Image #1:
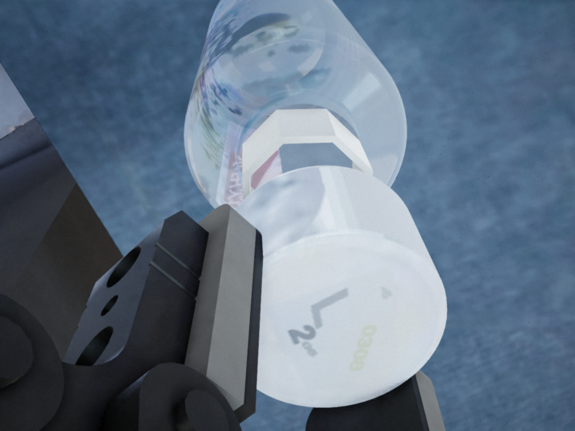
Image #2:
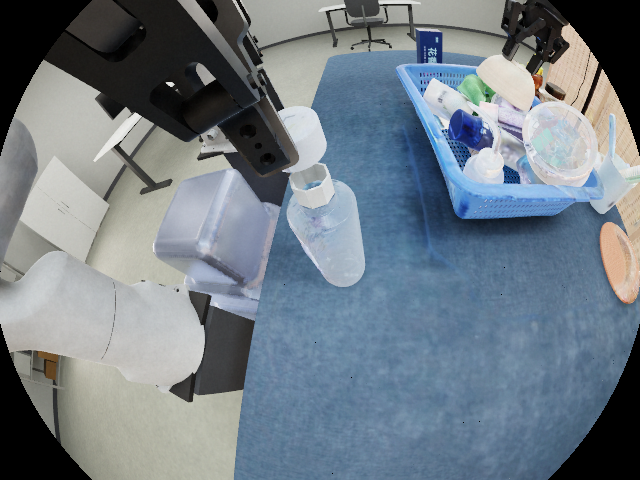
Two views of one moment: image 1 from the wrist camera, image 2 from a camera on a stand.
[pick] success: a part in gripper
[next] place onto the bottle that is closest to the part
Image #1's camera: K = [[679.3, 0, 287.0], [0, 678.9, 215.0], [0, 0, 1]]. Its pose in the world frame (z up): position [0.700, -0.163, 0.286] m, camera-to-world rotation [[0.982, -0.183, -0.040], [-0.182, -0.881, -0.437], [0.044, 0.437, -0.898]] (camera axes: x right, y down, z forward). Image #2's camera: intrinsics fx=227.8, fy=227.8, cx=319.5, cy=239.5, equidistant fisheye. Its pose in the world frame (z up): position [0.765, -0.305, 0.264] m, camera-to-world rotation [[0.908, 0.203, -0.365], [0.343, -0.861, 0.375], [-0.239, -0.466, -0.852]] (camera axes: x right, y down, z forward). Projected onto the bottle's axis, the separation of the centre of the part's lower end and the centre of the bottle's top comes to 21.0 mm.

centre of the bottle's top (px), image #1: x=308, y=198

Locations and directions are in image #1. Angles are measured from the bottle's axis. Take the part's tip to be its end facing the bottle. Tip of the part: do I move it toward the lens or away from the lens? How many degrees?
Away from the lens, 6°

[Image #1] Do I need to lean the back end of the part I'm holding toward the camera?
Yes.
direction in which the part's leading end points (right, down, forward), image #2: [0.25, 0.36, 0.90]
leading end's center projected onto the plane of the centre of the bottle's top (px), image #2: x=309, y=175
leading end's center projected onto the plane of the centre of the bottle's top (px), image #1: x=308, y=197
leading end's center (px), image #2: x=299, y=151
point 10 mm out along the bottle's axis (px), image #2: x=304, y=164
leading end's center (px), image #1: x=317, y=248
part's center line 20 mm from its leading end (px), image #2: x=286, y=126

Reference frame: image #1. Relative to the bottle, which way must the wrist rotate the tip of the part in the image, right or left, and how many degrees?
Right, 2 degrees

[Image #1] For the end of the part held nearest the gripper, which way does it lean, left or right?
right
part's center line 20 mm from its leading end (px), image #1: x=335, y=325
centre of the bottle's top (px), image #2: x=308, y=175
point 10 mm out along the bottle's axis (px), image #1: x=312, y=220

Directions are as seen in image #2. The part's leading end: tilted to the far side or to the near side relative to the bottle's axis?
far side
